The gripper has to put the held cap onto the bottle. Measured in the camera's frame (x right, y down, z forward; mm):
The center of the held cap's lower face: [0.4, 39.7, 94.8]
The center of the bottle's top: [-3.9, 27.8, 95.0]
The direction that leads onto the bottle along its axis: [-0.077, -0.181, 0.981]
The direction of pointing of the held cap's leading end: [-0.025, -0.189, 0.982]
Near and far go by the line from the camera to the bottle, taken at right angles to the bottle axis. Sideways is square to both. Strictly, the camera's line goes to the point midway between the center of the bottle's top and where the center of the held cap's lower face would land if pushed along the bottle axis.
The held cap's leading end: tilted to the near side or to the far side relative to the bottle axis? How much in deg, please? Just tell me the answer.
0 degrees

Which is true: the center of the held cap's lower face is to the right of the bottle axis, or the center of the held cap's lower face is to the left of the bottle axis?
right

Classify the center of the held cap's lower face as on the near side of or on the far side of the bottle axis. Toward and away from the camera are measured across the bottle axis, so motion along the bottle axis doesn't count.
far side

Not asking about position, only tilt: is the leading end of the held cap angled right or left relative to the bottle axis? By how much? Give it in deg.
right, 3 degrees
